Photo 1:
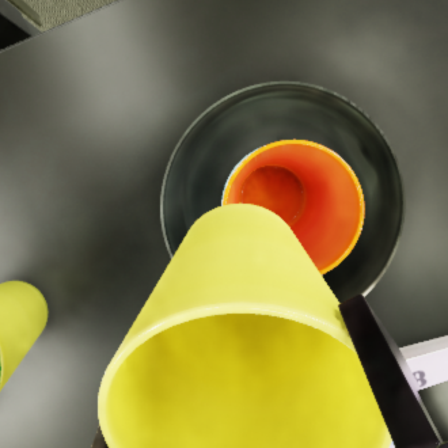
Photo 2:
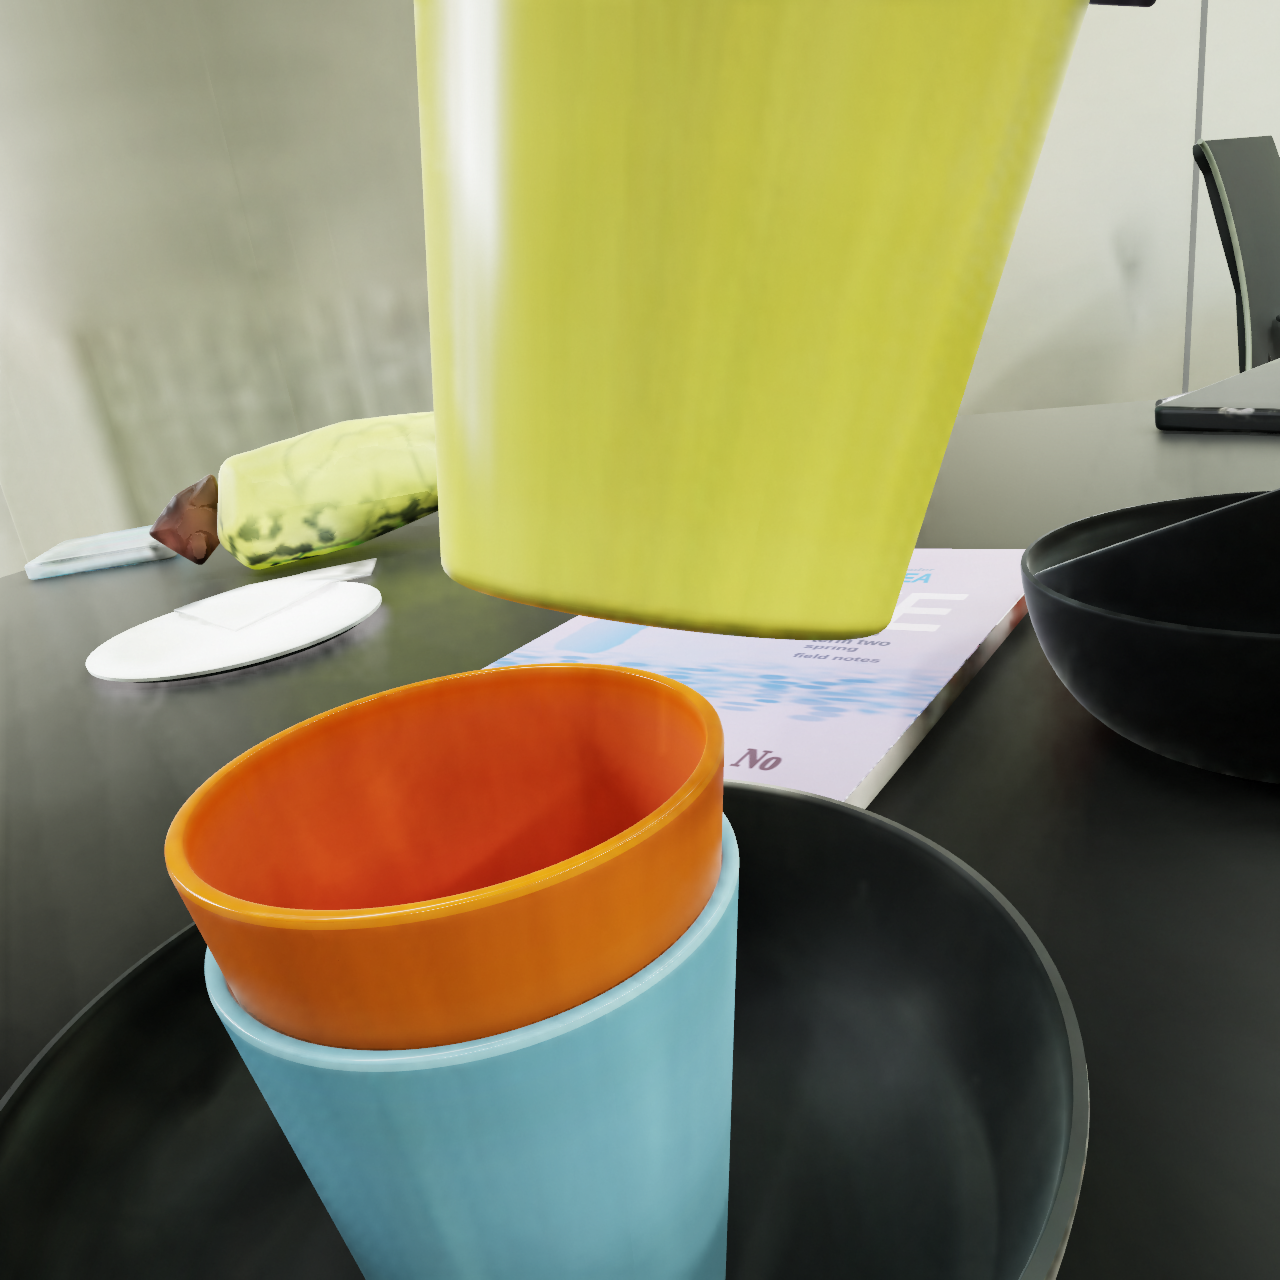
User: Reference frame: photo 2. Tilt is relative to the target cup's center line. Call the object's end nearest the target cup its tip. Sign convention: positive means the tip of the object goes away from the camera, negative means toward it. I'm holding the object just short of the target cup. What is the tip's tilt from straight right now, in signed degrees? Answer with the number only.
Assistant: -8
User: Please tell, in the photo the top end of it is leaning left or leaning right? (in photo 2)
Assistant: right
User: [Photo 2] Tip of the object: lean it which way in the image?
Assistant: Right
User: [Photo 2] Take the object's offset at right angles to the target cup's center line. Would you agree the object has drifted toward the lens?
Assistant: Yes
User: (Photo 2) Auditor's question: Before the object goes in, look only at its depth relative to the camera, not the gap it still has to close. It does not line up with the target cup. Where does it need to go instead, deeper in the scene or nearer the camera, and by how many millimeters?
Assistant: Deeper in the scene, 16.3 mm
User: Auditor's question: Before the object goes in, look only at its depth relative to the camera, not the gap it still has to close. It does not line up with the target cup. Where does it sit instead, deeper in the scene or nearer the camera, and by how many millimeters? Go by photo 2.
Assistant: Nearer the camera, 16.3 mm
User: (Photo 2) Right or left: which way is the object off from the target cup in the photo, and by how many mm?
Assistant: Right, 31.4 mm
